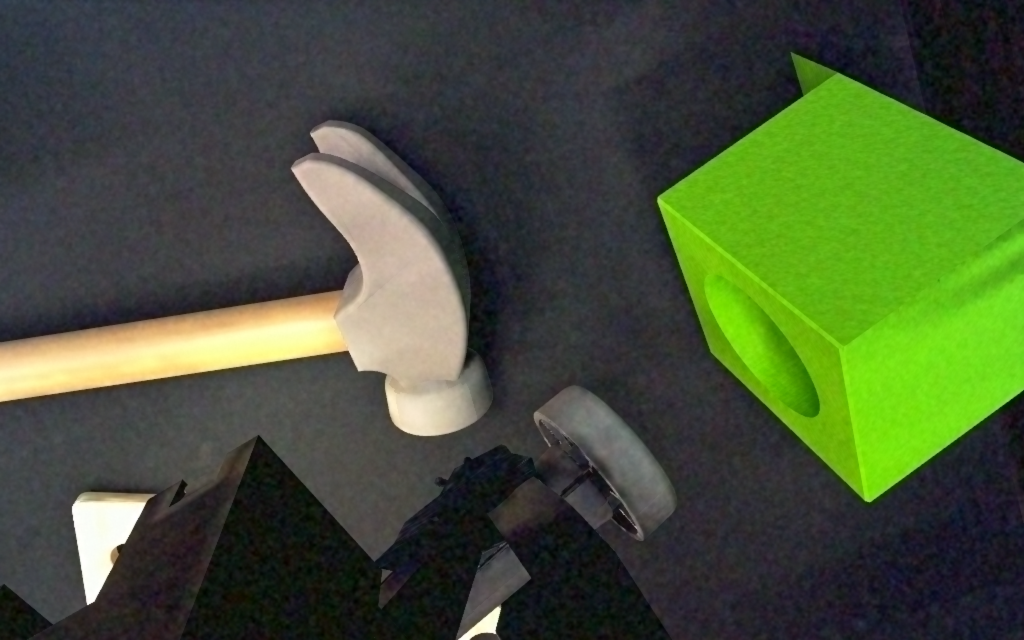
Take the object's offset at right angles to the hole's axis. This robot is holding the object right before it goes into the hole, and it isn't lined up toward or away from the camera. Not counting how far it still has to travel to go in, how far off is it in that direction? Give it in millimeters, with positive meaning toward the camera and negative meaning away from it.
-1.6 mm

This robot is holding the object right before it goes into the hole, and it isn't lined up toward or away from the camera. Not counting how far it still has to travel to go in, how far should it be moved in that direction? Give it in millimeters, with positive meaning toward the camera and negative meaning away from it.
+1.6 mm

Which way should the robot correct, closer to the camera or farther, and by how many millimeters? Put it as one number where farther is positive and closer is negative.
-1.6 mm

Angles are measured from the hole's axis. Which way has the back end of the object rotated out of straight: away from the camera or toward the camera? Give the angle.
Toward the camera, 7°

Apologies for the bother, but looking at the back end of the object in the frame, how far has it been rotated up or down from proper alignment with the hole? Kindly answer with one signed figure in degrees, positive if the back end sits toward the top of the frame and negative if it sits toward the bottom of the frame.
-5°
